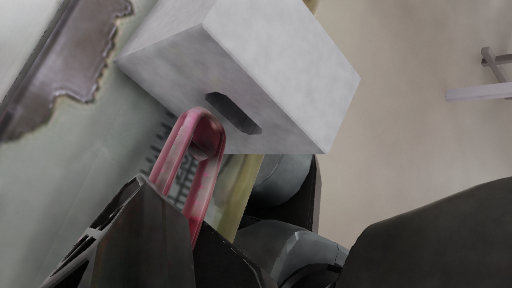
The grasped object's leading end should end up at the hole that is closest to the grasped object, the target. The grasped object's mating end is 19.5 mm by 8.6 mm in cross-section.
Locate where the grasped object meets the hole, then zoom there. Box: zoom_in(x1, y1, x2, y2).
zoom_in(90, 30, 300, 240)
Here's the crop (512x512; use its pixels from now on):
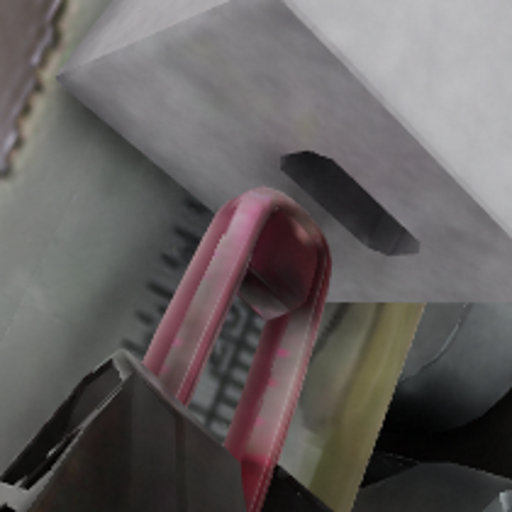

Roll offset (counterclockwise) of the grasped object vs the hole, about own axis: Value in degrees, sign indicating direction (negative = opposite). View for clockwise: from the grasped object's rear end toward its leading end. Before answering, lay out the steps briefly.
Across its leading end, its midline runs from (263, 187) to (314, 240)
Matched to the hole, that would run from (262, 187) to (315, 240)
So it's rolled about 1° clockwise
Answer: -1

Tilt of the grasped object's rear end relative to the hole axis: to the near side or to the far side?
near side

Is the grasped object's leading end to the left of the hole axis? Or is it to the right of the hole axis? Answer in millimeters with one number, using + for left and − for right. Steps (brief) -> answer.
Leading end at (289, 214), hole at (350, 206)
Gap along the axis ≈ 4.0 mm
Pushed straight in, it lands at (302, 192)
Its miss has a component of 48.5 px left
Scale that way ≈ 7.09 px/mm
Offset = 48.5 / 7.09 = 6.8 mm
Answer: 6.8

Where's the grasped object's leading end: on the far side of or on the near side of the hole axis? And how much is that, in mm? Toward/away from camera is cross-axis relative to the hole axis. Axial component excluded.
4.3 mm to the far side

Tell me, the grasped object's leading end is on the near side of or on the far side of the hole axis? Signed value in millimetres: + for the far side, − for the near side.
4.3

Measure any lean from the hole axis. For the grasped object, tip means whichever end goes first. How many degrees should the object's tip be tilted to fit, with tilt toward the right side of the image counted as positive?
7°

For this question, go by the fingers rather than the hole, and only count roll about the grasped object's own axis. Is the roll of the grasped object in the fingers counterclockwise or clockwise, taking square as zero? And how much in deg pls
1 deg clockwise

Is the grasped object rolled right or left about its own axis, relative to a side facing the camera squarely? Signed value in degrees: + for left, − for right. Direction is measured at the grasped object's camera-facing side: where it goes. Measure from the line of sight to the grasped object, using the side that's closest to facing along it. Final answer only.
-33
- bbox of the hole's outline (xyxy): [280, 150, 419, 255]
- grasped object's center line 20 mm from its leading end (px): (249, 317)
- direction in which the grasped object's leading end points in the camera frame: [0.18, -0.70, 0.69]
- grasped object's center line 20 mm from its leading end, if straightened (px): (219, 332)
